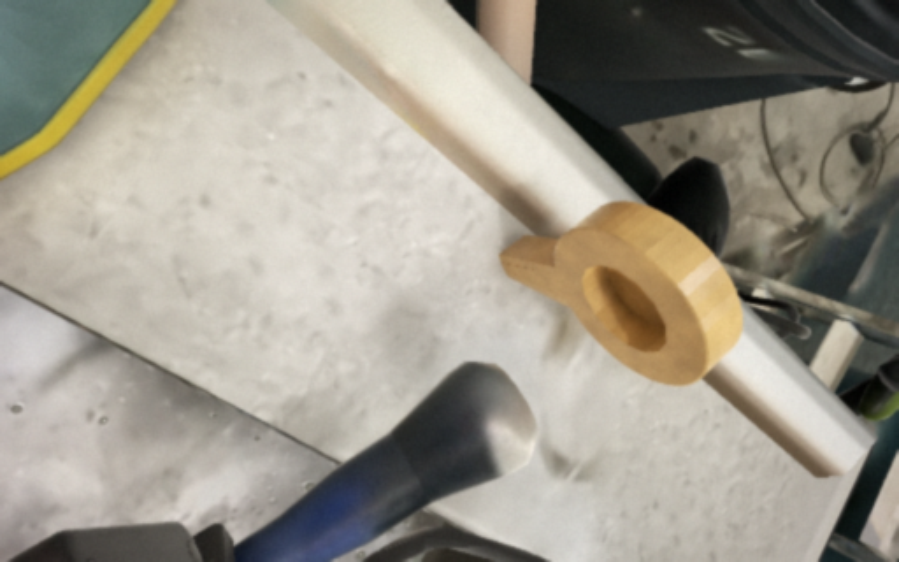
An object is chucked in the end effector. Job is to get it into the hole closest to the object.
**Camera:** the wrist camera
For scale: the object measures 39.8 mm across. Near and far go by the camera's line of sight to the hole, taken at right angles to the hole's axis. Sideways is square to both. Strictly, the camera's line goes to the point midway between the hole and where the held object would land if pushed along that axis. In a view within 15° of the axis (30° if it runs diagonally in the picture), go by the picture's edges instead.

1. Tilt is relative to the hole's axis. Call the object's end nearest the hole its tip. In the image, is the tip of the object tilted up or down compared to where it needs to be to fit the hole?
down

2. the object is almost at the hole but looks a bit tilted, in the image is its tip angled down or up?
its tip is angled down.

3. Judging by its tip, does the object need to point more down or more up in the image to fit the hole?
up

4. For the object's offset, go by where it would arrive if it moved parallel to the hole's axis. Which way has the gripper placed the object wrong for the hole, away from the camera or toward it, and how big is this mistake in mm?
Toward the camera, 5.9 mm.

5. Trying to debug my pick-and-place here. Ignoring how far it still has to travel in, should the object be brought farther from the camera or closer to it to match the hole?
Farther
